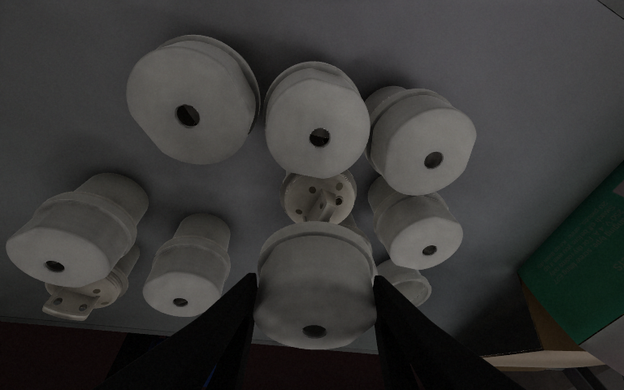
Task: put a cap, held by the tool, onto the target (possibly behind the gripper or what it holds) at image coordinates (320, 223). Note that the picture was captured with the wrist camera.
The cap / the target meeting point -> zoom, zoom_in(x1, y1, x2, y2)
zoom_in(250, 180, 420, 350)
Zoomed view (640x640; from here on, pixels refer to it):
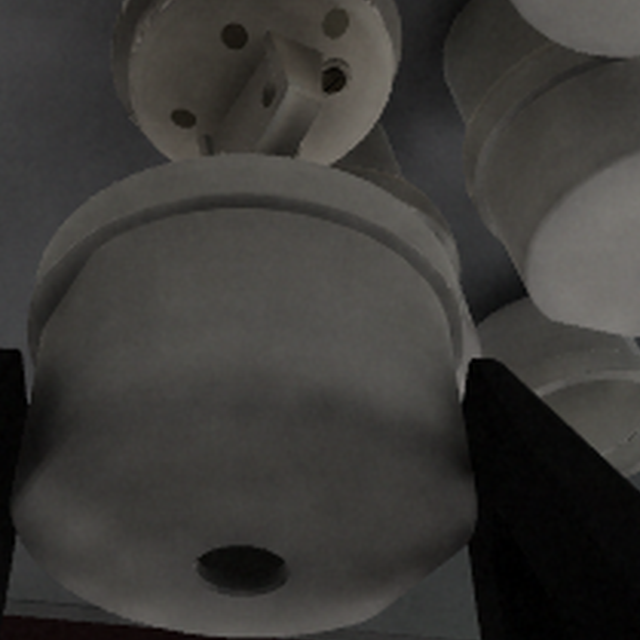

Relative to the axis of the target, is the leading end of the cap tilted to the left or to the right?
right

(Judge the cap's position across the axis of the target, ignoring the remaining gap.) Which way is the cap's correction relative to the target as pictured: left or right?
Right

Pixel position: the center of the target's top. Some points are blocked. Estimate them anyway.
(266, 162)

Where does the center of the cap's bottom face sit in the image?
(245, 311)

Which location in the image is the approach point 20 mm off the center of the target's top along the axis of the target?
(286, 264)

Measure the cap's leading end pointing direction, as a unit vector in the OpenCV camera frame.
[0.02, -0.57, 0.82]

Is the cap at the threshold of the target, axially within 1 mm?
no

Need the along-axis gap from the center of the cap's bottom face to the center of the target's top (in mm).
27 mm

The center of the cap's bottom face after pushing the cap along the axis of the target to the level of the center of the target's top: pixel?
(225, 166)
